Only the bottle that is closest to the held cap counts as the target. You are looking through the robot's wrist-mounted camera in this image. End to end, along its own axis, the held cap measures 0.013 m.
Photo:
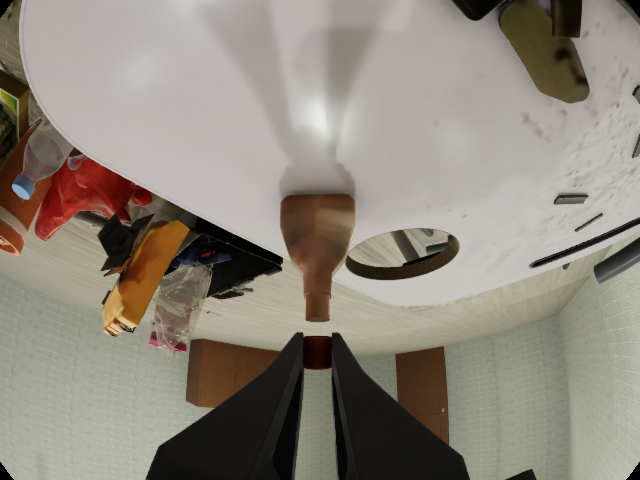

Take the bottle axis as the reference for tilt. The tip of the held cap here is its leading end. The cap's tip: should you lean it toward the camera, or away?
away
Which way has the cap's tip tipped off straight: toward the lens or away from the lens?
Toward the lens, by 11.6°.
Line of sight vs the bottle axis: 77.6°
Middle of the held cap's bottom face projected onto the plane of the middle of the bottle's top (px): [317, 324]
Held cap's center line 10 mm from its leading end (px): [317, 360]
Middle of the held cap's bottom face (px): [317, 336]
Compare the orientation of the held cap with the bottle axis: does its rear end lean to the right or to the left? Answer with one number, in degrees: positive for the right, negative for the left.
-0.1
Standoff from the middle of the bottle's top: 5 mm
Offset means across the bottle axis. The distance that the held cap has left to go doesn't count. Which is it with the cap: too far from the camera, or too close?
Too far from the camera, 10 mm.
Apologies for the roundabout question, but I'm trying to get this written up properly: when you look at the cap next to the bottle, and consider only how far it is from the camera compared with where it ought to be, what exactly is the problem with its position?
It's too far from the camera
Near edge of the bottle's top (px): [317, 317]
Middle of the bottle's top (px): [317, 319]
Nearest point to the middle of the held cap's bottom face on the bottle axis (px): [317, 332]
